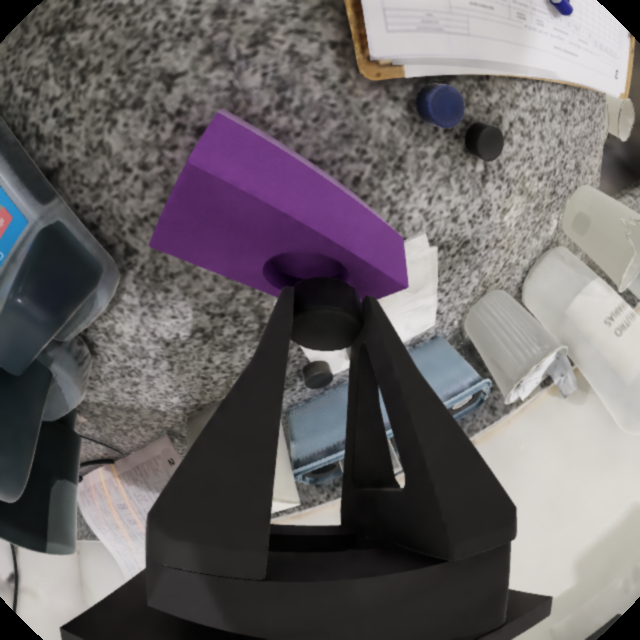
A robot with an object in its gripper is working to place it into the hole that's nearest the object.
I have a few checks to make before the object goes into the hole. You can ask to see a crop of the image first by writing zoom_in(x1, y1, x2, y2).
zoom_in(240, 200, 450, 410)
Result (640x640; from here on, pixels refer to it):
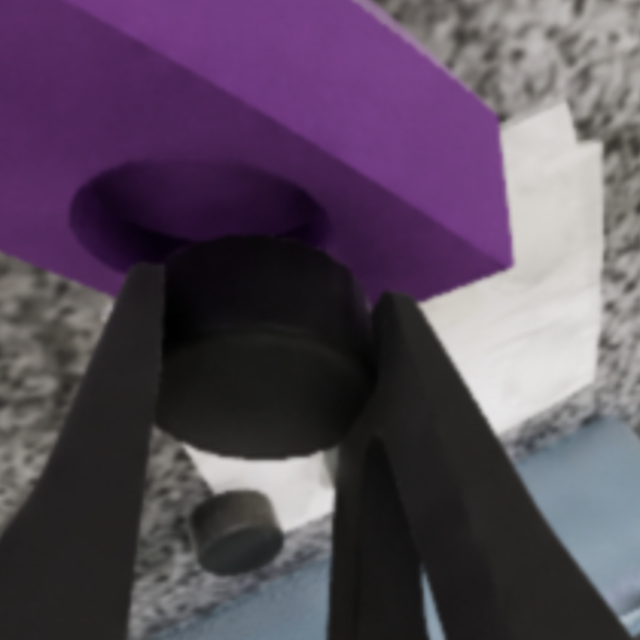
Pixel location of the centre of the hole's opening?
[201, 233]
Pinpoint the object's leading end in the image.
[254, 309]
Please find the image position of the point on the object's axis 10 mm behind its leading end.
[255, 381]
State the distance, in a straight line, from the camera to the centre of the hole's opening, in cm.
10.4 cm
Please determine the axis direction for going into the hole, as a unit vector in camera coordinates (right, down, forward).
[0.05, -0.92, 0.38]
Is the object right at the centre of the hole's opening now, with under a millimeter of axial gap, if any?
no
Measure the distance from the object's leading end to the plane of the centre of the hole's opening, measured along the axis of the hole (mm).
8.2 mm
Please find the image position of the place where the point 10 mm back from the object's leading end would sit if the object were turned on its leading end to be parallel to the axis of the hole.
[250, 390]
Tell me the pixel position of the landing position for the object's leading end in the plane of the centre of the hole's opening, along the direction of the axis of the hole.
[258, 248]
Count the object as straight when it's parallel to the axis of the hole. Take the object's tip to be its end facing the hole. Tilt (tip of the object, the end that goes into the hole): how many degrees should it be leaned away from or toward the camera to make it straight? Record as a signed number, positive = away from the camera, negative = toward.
-13°
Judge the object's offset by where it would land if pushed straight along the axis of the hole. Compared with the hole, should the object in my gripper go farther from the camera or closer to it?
It should go closer to the camera.
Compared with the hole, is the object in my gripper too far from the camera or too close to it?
It's too far from the camera.
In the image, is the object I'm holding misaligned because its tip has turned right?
No
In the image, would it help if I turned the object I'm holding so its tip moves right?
Yes
